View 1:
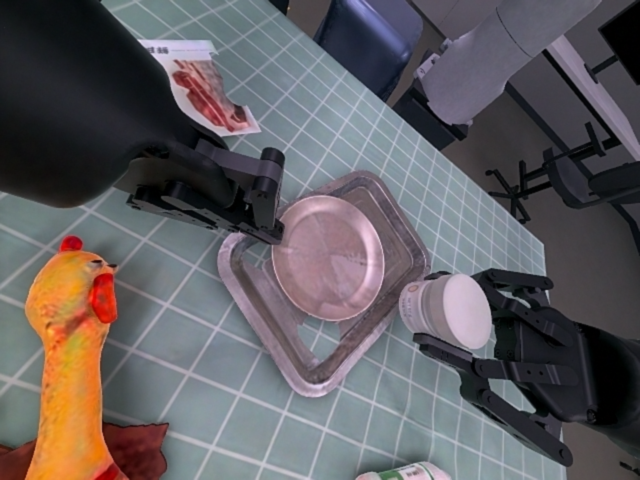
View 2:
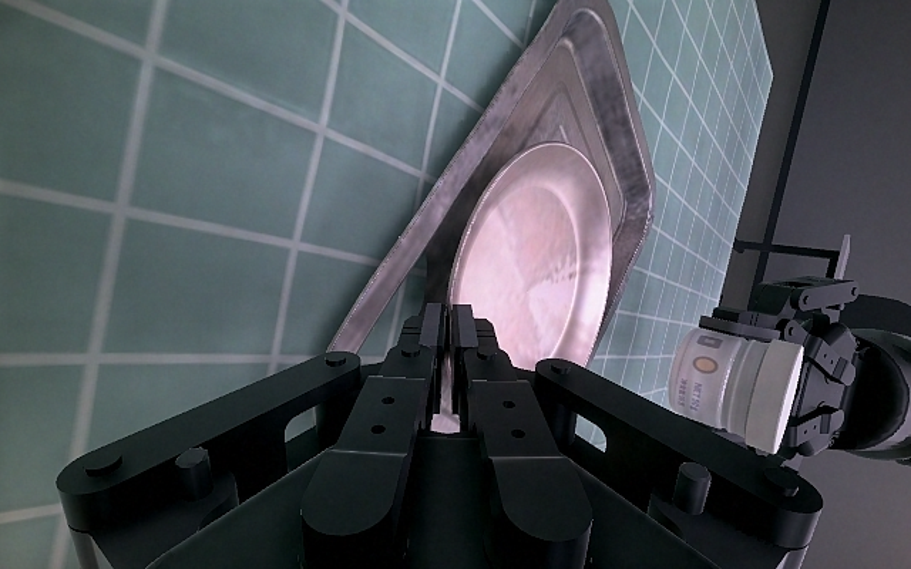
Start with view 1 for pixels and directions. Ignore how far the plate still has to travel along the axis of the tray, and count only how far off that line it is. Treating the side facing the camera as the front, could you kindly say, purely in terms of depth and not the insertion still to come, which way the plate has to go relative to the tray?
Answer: Toward the back

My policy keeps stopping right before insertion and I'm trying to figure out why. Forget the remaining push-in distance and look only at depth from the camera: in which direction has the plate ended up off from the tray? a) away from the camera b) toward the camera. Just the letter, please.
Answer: b

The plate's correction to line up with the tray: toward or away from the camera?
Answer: Away

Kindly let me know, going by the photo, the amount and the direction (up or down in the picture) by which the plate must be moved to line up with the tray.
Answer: Down, 11.1 mm

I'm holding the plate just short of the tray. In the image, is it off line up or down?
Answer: up
